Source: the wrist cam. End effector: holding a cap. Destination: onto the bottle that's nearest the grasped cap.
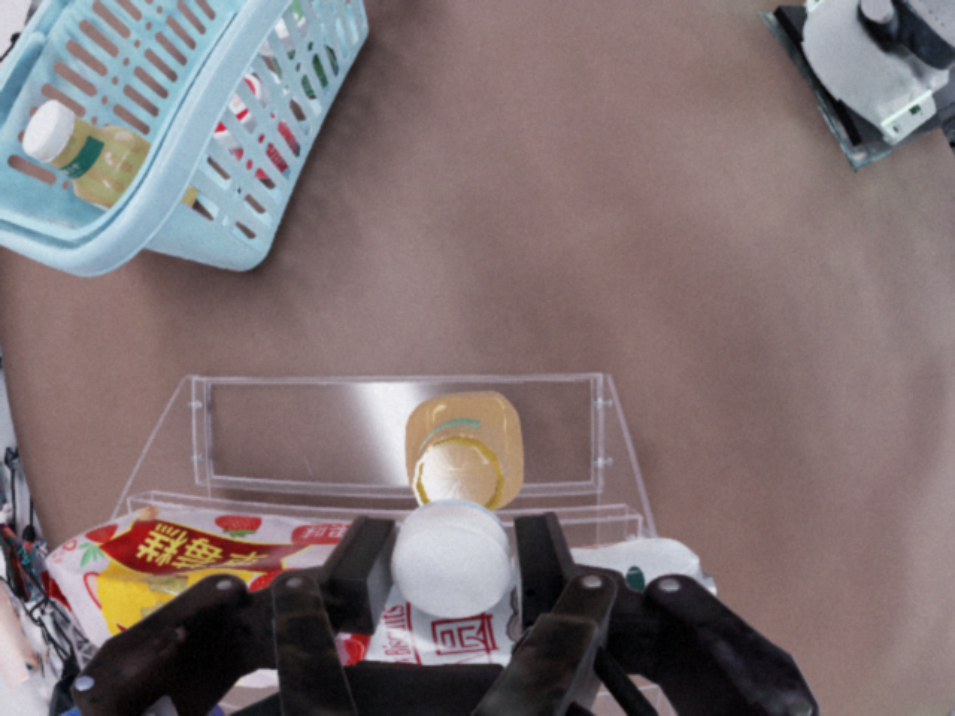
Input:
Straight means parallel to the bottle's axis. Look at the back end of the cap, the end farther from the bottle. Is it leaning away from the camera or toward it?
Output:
Away

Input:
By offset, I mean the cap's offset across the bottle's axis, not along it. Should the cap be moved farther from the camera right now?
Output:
No

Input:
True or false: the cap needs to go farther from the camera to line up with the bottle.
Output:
False
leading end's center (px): [453, 547]
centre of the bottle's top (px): [457, 484]
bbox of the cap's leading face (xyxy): [397, 497, 510, 591]
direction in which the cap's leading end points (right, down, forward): [0.02, -0.16, 0.99]
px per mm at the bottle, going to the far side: 2.7
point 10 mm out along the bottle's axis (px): [456, 490]

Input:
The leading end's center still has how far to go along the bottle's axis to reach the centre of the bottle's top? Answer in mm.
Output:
Can't tell exactly from nearly end-on: about 6 to 24 mm. A side view would help.
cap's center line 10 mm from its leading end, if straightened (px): [451, 558]
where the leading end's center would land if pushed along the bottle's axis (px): [455, 536]
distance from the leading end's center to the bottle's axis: 20.1 mm
